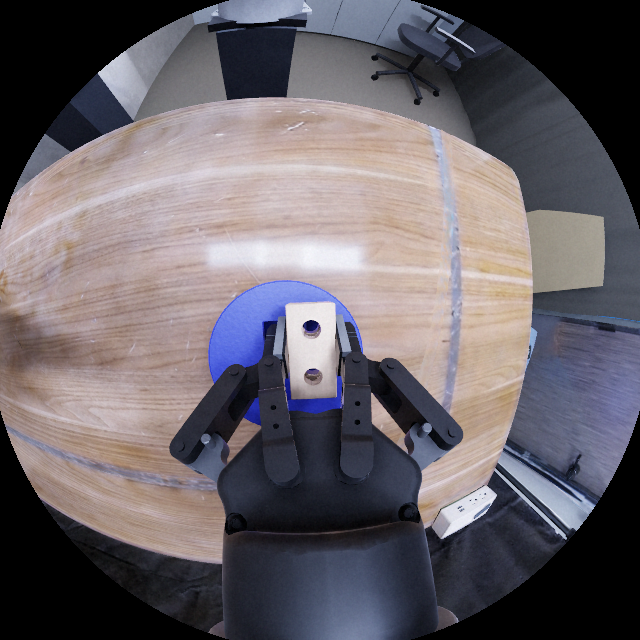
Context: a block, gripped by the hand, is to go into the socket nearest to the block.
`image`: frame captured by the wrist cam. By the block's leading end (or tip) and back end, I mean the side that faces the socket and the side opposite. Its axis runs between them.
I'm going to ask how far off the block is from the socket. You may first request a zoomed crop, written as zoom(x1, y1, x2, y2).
zoom(190, 180, 430, 420)
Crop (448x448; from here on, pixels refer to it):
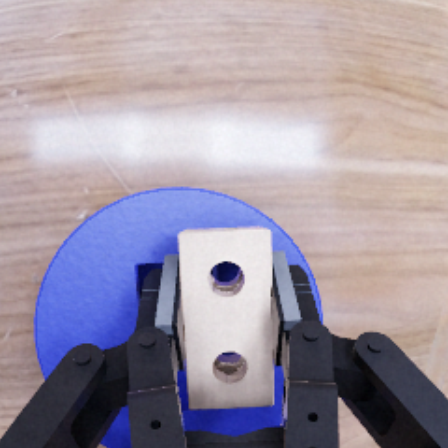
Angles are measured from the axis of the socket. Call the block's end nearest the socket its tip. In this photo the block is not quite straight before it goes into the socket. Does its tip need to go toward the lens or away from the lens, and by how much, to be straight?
Toward the lens, 3°
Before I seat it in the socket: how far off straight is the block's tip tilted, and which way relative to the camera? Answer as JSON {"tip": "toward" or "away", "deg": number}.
{"tip": "away", "deg": 3}
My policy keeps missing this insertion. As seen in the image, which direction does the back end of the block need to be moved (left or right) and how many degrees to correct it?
Right, 7 degrees
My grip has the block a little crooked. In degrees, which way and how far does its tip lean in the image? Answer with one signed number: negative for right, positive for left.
-7°
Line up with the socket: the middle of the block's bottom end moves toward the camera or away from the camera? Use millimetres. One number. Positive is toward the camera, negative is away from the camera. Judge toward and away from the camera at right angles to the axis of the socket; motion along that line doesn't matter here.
-7
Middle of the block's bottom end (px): [225, 305]
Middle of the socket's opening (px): [181, 339]
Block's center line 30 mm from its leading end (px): [228, 324]
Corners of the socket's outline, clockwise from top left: [134, 264], [216, 259], [224, 406], [149, 413]
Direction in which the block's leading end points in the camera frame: [-0.06, -0.11, 0.99]
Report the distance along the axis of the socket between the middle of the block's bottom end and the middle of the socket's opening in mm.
Can't tell exactly from this far: probably 0 to 16 mm. A closer look would settle it.
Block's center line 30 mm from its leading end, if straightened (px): [239, 324]
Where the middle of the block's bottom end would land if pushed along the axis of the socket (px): [224, 303]
